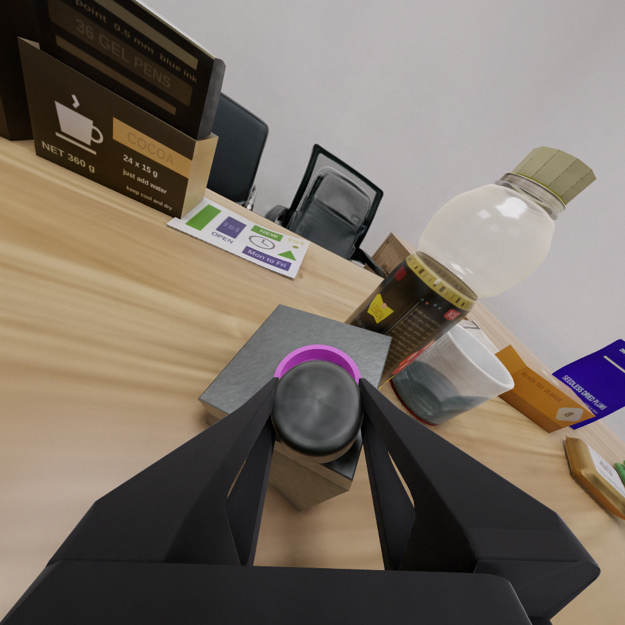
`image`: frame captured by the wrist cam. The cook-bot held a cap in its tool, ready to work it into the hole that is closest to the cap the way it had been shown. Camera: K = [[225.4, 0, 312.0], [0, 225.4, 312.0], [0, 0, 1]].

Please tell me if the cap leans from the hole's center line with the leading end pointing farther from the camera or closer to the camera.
Farther

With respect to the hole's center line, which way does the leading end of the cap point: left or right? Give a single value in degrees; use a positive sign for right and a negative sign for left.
-0.6

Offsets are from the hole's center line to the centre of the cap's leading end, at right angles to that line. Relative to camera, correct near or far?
Far

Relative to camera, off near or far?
Near
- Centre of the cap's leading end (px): (317, 413)
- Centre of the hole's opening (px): (317, 379)
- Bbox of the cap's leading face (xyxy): [274, 373, 360, 463]
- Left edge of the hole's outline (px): (279, 381)
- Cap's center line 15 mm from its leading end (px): (316, 401)
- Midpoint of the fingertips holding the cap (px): (318, 387)
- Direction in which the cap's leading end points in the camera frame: [0.02, 0.68, 0.74]
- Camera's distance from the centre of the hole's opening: 14.4 cm
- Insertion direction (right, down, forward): [0.04, 0.73, 0.68]
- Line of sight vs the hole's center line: 30.6 degrees
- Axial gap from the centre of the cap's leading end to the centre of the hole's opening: 12.1 mm
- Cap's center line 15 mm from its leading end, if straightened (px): (316, 398)
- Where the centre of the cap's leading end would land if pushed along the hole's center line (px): (317, 422)
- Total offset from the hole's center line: 25.7 mm
